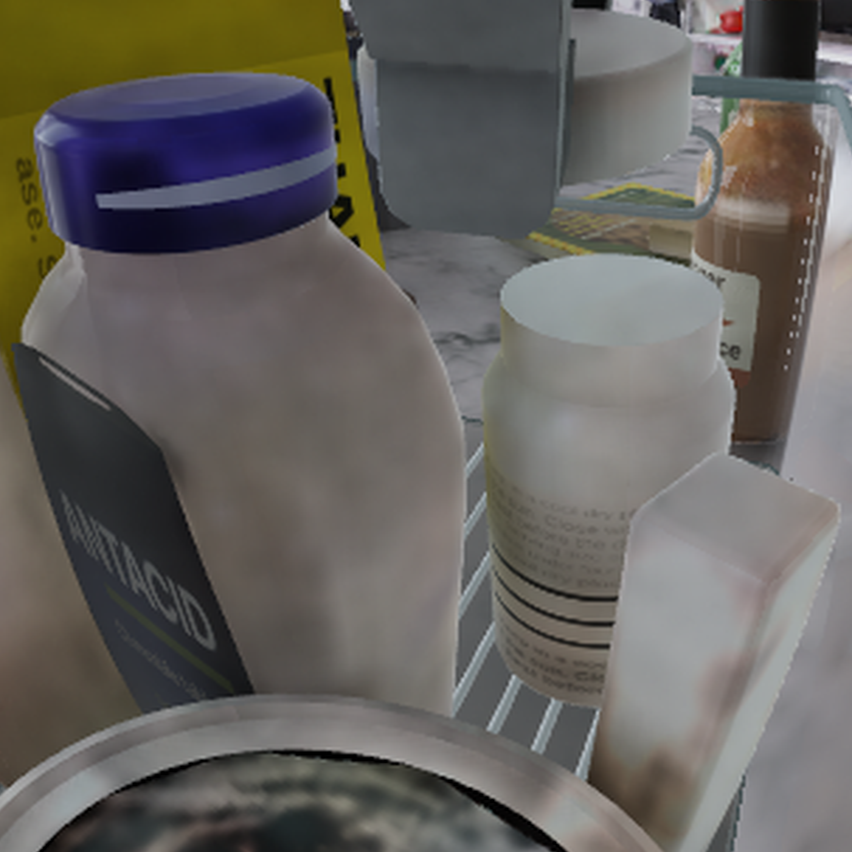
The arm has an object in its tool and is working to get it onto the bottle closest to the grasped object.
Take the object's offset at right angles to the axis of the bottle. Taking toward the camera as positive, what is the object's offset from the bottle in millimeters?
21.1 mm
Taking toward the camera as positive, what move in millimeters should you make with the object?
-21.1 mm
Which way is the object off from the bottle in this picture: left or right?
left
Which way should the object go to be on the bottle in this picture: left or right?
right
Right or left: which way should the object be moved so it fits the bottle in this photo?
right
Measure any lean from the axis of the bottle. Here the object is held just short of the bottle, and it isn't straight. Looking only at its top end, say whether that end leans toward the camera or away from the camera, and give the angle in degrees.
Toward the camera, 7°
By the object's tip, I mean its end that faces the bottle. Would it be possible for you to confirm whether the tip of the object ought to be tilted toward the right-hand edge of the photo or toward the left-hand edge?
It ought to be tilted toward the left-hand edge.
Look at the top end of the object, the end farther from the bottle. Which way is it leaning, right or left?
Left
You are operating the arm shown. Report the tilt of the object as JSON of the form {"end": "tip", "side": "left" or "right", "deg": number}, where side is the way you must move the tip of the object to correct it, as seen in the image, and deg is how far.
{"end": "tip", "side": "left", "deg": 2}
